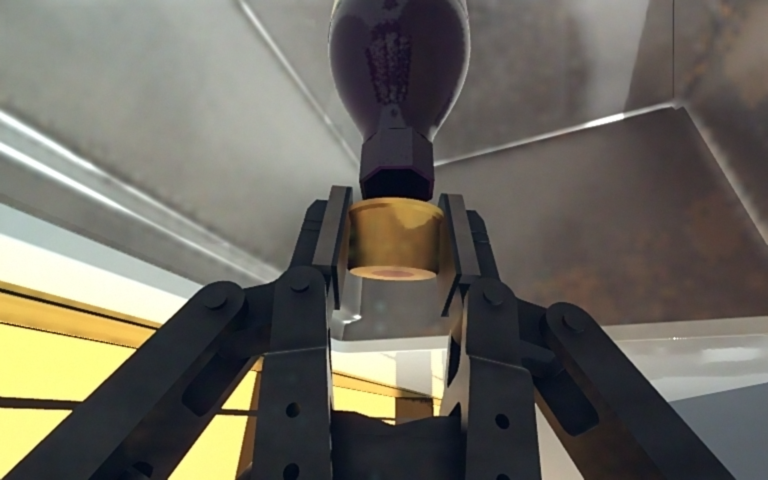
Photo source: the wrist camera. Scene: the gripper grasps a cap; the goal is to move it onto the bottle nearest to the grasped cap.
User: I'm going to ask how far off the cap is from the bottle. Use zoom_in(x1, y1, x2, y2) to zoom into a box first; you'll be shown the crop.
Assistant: zoom_in(280, 110, 460, 290)
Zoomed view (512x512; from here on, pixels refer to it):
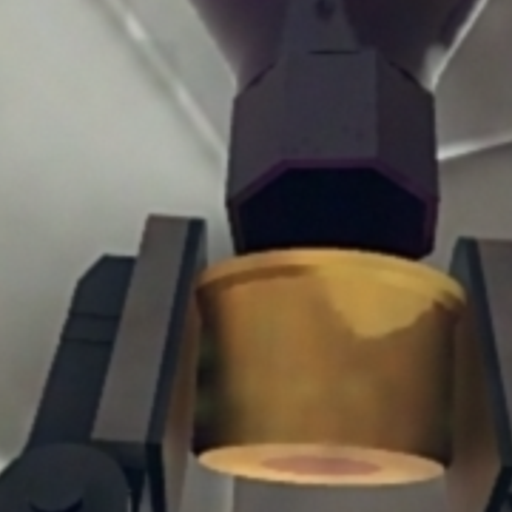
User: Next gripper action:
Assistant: Swing the cap's tail end 14 degrees to the near side, pivoting on its leading end. Move the cap 5.9 mm to the near side. Then guide it straight on.
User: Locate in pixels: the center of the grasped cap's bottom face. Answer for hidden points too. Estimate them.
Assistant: [327, 301]
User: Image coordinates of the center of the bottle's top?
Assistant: [332, 228]
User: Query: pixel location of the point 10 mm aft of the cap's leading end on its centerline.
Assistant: [324, 382]
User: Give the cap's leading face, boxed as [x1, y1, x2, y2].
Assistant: [191, 249, 466, 341]
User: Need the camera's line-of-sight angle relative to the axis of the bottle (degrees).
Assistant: 53 degrees
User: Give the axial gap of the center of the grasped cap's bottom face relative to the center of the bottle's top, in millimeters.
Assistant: 6.4 mm
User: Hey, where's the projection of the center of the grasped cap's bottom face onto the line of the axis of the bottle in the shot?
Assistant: [332, 273]
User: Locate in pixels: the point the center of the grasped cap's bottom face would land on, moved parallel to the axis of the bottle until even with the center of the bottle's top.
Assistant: [328, 258]
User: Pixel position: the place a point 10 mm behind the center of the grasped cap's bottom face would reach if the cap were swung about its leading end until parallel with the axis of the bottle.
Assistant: [326, 374]
